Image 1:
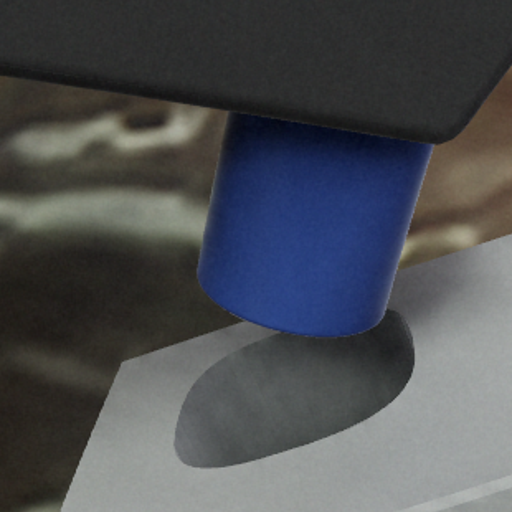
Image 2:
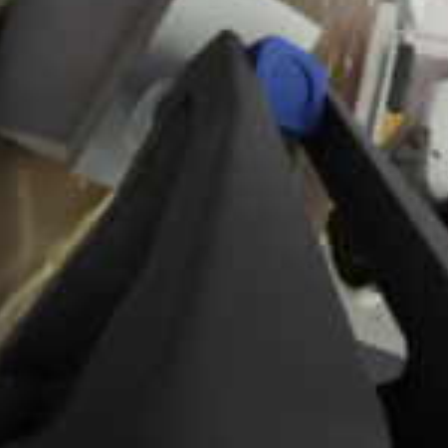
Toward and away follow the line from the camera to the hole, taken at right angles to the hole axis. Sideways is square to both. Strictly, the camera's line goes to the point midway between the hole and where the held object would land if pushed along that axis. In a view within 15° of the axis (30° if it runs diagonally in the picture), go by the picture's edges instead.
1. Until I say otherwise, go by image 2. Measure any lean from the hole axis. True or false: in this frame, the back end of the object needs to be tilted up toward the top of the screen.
False
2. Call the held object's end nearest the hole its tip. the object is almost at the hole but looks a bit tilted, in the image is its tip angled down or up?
its tip is angled down.
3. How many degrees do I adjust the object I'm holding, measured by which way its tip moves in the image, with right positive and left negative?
18°
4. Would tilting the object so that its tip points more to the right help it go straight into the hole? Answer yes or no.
yes
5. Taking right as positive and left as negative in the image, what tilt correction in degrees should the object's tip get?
18°
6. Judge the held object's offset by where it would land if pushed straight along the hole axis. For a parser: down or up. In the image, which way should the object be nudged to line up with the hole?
down
